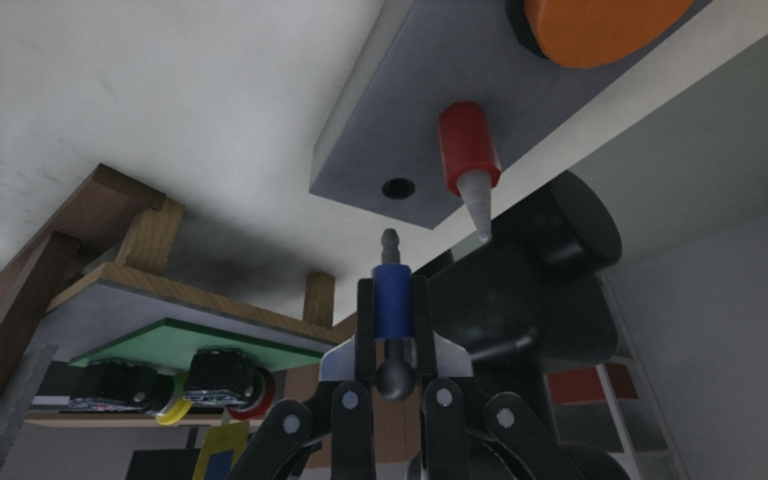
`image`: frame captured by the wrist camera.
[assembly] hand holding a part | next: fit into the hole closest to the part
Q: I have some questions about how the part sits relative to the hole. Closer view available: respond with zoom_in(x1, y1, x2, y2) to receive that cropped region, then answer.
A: zoom_in(320, 110, 490, 280)
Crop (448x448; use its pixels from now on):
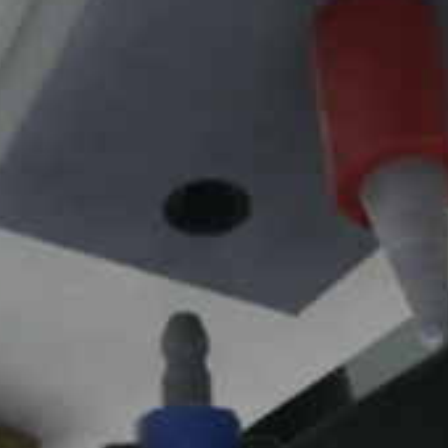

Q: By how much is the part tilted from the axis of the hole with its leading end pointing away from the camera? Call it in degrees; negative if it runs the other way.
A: -8

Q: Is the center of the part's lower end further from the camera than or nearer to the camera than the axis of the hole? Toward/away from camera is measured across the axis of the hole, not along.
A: Further

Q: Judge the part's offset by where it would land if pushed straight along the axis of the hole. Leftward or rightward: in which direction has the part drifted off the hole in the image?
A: Leftward

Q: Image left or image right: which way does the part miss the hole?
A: Image left
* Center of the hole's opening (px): (207, 208)
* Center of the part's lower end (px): (183, 316)
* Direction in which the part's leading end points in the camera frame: [-0.03, -0.92, 0.39]
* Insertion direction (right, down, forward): [-0.03, -0.86, 0.52]
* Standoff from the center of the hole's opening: 18 mm
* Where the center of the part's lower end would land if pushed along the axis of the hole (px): (180, 230)
